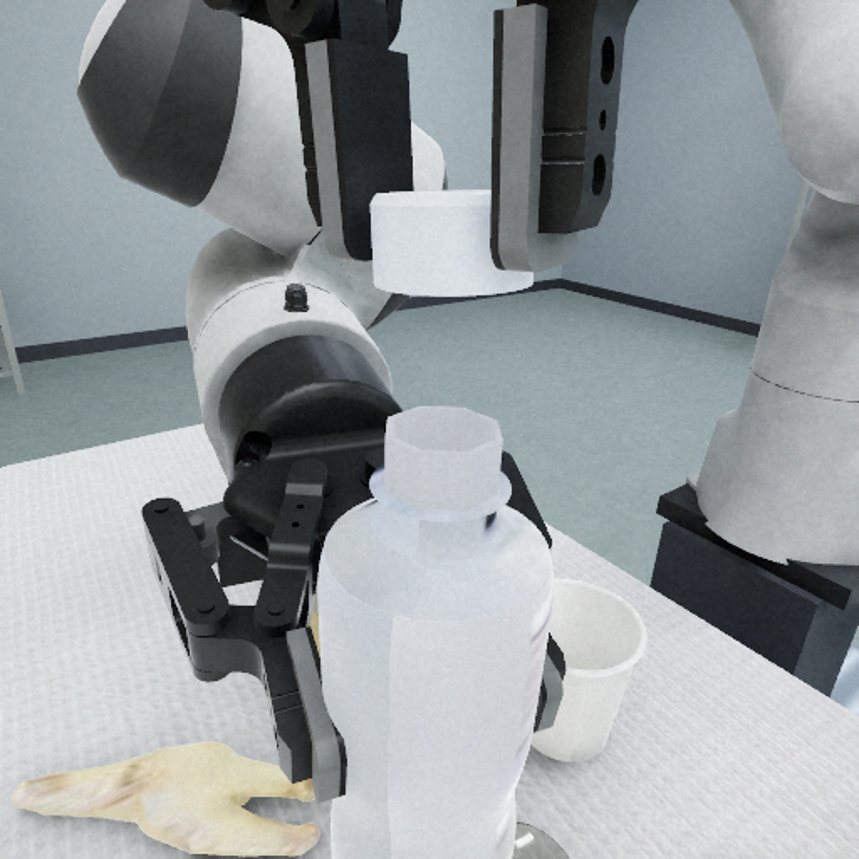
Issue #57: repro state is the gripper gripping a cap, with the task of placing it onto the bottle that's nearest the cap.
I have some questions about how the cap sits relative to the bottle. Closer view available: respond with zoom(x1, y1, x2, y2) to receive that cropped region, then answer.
zoom(280, 60, 740, 520)
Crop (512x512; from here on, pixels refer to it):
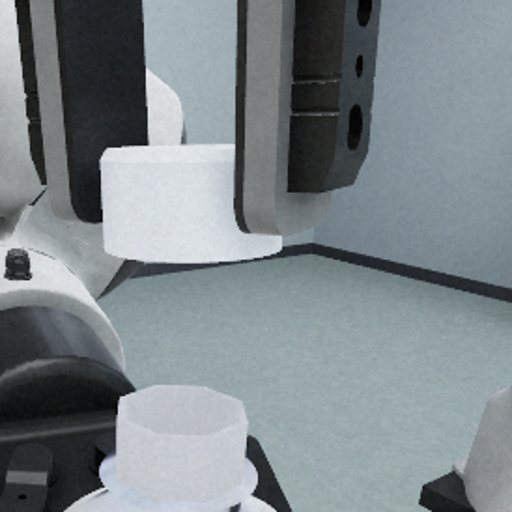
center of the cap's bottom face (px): (192, 247)
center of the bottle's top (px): (181, 409)
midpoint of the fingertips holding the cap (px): (186, 181)
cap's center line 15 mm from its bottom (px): (192, 157)
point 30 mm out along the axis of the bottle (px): (189, 251)
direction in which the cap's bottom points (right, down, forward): [0.02, 0.93, 0.38]
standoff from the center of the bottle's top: 30 mm
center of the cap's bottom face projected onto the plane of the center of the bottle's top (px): (185, 402)
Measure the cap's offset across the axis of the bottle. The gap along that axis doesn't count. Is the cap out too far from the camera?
Yes
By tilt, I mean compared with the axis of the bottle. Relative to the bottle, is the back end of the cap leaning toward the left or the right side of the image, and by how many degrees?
Toward the left side, 3 degrees
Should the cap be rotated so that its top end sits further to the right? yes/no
yes
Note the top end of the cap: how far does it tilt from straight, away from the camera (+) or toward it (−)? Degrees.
2°
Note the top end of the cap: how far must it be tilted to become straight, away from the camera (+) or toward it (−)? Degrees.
-2°
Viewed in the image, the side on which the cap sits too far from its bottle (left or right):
Right
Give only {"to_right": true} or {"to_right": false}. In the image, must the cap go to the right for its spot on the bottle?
{"to_right": false}
